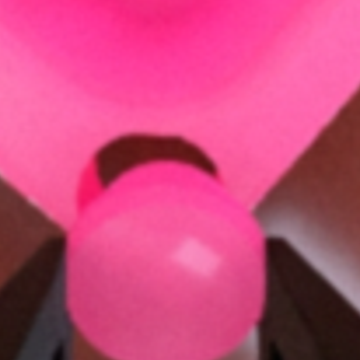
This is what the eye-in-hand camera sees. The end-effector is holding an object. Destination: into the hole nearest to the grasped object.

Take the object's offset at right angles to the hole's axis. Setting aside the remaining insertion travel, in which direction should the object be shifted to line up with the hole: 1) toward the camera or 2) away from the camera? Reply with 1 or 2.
1
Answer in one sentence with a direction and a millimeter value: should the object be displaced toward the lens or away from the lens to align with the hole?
It should be displaced 2.7 mm toward the lens.
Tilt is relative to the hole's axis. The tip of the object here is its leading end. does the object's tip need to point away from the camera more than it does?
yes
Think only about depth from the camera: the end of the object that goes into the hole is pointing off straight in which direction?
Toward the camera
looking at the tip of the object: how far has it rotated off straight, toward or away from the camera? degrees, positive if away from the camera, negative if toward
-11°
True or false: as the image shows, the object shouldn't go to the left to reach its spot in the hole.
False
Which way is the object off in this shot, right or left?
It's off to the right.
